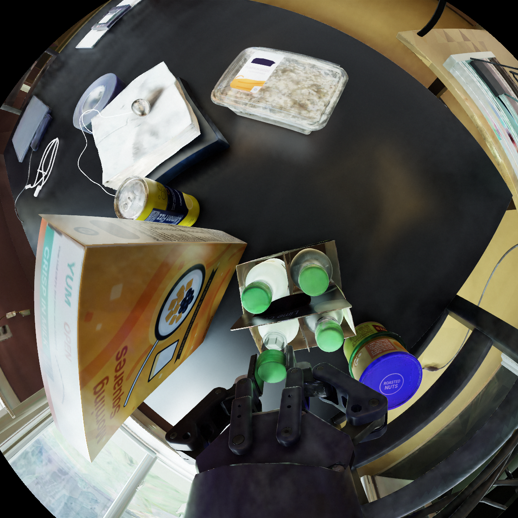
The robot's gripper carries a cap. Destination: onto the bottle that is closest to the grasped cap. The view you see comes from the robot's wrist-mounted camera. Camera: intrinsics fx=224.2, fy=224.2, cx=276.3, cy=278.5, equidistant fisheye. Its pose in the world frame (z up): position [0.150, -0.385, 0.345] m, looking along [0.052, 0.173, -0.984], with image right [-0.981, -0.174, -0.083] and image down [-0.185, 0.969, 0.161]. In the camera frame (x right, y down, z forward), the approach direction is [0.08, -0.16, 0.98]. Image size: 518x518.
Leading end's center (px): x=272, y=360
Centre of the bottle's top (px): x=272, y=352
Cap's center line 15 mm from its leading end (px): x=272, y=370
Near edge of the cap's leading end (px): x=275, y=348
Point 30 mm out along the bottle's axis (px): x=268, y=370
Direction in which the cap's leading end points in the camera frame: [-0.04, -0.26, 0.96]
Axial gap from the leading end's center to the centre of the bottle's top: 6.4 mm
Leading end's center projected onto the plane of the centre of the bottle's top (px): x=272, y=356
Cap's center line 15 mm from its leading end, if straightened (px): x=270, y=369

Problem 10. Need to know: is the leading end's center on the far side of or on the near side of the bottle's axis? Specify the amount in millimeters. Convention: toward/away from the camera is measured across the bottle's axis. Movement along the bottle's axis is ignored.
Far side, 3.9 mm

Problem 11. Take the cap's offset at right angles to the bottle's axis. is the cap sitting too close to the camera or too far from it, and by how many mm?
too far from the camera, 3.9 mm

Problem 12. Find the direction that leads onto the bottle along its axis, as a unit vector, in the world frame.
[0.00, 0.00, -1.00]

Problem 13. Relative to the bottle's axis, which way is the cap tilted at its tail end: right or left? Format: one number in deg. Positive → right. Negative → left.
8

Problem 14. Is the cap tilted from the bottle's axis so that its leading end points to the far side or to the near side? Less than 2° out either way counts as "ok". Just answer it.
Near side

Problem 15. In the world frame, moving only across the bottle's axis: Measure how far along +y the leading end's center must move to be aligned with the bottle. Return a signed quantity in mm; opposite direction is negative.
-3.9

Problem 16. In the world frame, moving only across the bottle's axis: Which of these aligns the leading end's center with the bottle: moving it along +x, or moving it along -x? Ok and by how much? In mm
+x, 1.3 mm

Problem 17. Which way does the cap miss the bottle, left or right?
right

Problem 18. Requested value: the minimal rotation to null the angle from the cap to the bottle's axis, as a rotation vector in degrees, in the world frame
[5, 8, 0]
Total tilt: 9°
